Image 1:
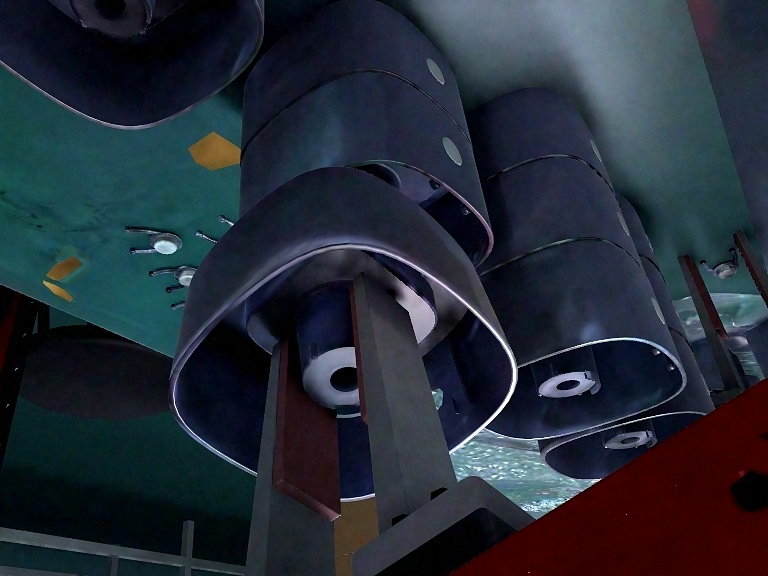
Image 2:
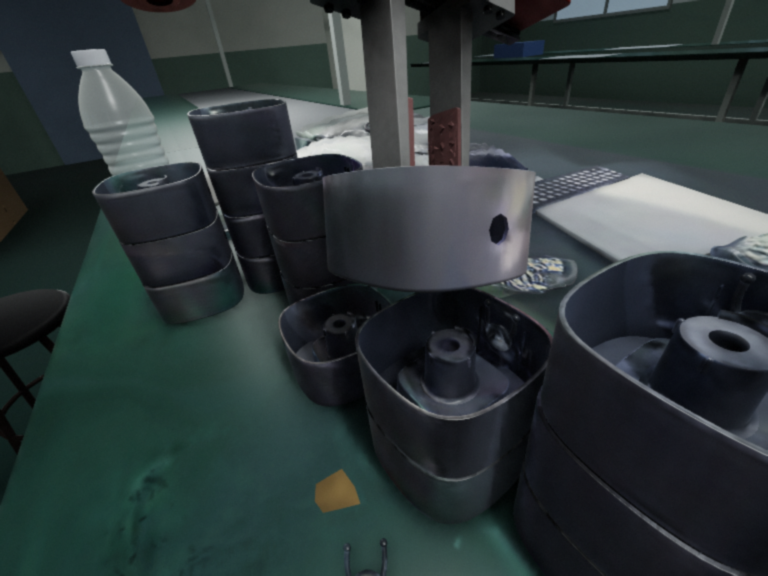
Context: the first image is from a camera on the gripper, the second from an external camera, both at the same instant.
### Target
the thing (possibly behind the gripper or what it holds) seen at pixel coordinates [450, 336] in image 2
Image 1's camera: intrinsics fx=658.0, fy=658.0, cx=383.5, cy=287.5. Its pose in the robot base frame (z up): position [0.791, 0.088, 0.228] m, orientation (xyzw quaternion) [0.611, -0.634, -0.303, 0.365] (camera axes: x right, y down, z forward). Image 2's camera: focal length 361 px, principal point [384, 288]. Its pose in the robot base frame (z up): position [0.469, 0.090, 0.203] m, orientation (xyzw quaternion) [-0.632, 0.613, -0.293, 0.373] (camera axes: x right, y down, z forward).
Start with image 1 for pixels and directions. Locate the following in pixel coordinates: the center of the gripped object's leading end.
[336, 297]

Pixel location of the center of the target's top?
[368, 251]

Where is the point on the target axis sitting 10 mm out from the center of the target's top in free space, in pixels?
[370, 274]

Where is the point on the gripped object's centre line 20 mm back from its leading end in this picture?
[341, 337]

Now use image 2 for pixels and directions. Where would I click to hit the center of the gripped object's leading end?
[423, 270]

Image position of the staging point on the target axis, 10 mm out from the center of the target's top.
[451, 320]

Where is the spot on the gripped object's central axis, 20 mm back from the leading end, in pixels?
[423, 227]

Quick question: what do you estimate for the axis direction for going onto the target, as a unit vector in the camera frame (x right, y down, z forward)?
[0.09, 0.83, 0.55]

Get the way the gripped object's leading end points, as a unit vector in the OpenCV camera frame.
[0.01, 0.97, 0.23]

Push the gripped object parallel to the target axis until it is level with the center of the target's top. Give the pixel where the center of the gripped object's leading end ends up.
[424, 317]

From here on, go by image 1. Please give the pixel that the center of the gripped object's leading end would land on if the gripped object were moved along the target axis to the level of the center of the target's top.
[332, 227]

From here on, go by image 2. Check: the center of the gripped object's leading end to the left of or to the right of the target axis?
Left

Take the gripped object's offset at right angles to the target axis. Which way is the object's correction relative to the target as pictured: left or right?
Right

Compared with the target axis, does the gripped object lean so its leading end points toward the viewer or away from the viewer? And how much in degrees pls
Toward, 21°

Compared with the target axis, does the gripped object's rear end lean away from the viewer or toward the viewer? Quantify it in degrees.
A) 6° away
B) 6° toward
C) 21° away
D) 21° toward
C

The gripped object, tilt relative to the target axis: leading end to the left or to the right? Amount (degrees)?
Left, 2°

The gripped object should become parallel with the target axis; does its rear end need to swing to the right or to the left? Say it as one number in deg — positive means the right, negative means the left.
-2

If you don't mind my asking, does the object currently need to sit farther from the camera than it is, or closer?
closer

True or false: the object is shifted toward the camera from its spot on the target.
False

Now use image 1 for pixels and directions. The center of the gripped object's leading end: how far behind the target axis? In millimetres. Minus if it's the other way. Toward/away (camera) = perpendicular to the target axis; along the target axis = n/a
-15.2

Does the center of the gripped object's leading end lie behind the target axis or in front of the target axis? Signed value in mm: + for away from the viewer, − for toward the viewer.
-15.2
